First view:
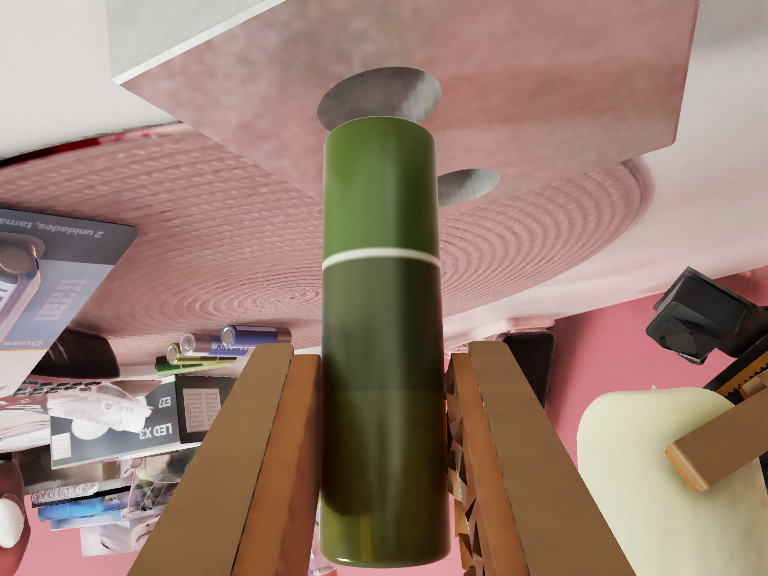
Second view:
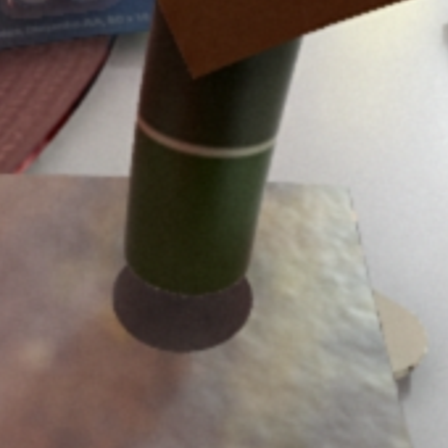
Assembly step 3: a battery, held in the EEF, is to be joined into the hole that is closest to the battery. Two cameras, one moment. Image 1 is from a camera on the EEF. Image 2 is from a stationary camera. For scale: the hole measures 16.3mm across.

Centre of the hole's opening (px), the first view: [379, 106]
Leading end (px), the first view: [379, 132]
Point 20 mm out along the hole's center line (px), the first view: [408, 251]
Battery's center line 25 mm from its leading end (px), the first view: [382, 325]
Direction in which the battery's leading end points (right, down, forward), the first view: [-0.01, -0.97, 0.24]
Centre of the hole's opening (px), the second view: [182, 295]
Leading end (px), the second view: [185, 268]
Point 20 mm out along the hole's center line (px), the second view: [192, 150]
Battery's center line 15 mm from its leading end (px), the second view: [203, 146]
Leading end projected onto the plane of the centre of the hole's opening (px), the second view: [184, 290]
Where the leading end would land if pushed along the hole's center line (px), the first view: [374, 107]
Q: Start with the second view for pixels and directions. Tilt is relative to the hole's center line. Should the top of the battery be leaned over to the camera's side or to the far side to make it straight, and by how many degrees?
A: To the camera's side, 8.7 degrees.
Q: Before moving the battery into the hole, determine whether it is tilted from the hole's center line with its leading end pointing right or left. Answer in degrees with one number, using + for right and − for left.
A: -3.6
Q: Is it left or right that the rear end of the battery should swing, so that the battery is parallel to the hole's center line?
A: Left
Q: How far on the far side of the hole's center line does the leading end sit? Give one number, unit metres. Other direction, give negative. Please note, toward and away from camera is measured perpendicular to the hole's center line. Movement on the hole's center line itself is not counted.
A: 0.001
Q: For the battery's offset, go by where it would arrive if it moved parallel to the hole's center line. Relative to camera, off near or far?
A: Far
